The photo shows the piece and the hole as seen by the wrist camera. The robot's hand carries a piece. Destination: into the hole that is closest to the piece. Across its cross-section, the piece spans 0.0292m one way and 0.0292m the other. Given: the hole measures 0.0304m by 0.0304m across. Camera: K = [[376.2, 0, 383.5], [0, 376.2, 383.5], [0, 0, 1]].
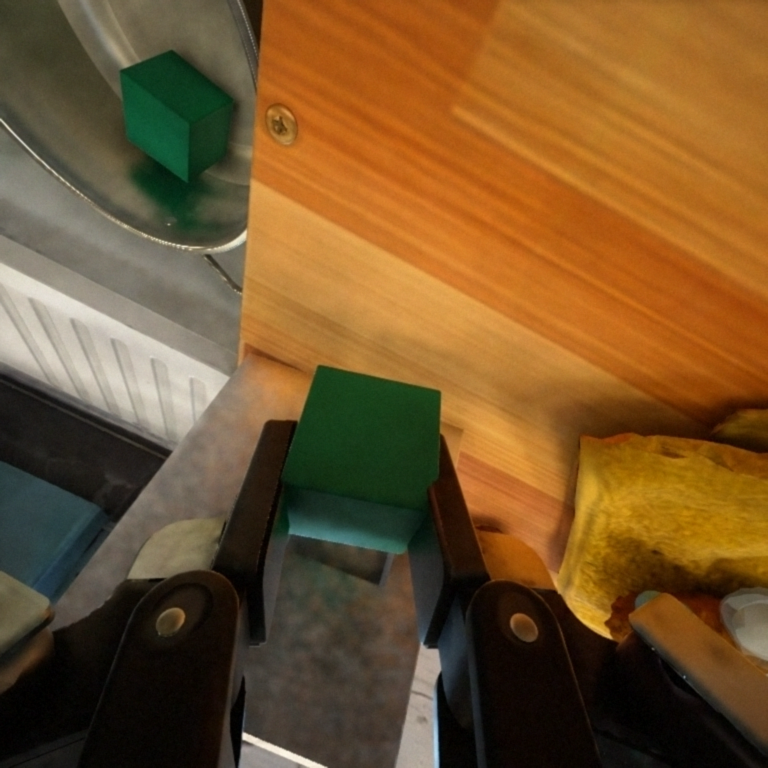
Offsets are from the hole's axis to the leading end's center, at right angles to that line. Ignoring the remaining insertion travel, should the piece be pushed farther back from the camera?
No.
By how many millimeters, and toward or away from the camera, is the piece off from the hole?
2.3 mm away from the camera.
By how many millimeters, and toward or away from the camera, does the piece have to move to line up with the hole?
2.3 mm toward the camera.
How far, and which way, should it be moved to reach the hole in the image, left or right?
0.8 mm right
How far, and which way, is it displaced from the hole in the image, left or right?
0.8 mm left
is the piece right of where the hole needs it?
no
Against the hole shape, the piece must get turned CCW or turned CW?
CW
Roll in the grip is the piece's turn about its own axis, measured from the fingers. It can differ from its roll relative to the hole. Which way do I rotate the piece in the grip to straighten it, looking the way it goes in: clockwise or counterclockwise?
counterclockwise
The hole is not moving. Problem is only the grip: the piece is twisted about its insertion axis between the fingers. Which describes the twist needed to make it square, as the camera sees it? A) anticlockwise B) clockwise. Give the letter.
A
